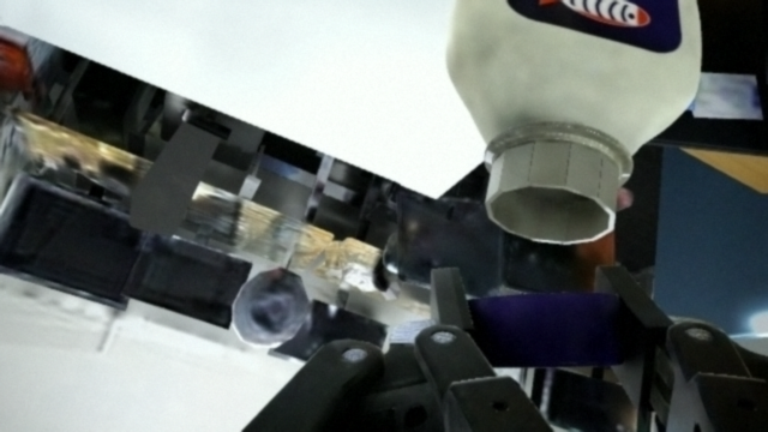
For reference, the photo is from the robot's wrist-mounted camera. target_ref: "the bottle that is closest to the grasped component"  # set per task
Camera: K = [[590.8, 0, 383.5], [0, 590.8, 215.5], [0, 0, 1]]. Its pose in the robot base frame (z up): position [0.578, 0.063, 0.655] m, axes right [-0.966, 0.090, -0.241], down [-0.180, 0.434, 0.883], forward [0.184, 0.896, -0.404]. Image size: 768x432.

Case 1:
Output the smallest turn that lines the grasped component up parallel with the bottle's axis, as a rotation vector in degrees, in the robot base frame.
[13, 13, 0]
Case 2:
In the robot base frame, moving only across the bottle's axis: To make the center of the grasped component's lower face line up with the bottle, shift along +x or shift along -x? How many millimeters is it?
-x, 0.5 mm
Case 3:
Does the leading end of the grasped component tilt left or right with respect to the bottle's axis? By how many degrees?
Left, 12°
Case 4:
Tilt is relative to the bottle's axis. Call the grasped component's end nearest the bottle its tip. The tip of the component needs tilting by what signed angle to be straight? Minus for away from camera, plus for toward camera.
-14°
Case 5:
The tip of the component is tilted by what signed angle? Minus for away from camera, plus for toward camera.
+14°
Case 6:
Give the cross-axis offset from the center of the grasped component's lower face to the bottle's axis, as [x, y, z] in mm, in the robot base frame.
[-0.5, 0.1, 0.0]
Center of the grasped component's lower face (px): (534, 299)
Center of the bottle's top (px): (548, 216)
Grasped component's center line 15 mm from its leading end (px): (539, 358)
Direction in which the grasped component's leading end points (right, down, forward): [-0.01, -0.97, 0.23]
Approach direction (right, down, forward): [0.24, -0.88, 0.40]
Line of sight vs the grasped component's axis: 85°
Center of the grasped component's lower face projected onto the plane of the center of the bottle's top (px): (547, 216)
